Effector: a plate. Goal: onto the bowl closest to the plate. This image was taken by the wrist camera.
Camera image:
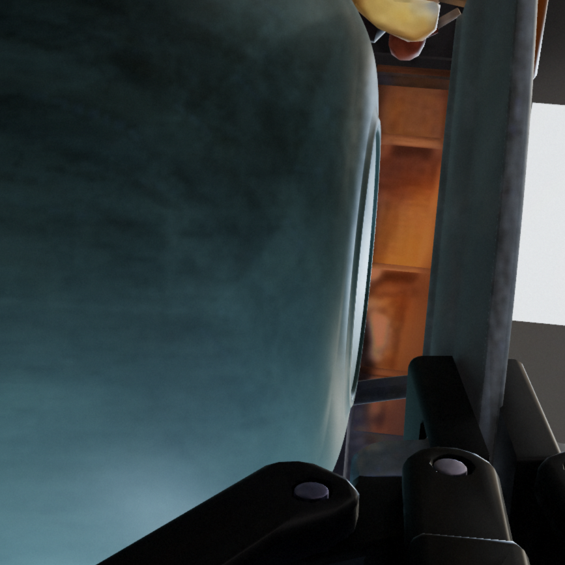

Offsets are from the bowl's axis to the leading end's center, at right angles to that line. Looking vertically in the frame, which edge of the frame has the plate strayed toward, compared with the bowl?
The bottom edge
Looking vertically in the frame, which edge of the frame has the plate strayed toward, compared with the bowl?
The bottom edge
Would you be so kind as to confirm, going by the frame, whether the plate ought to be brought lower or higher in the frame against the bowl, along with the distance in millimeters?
Higher, 3.6 mm
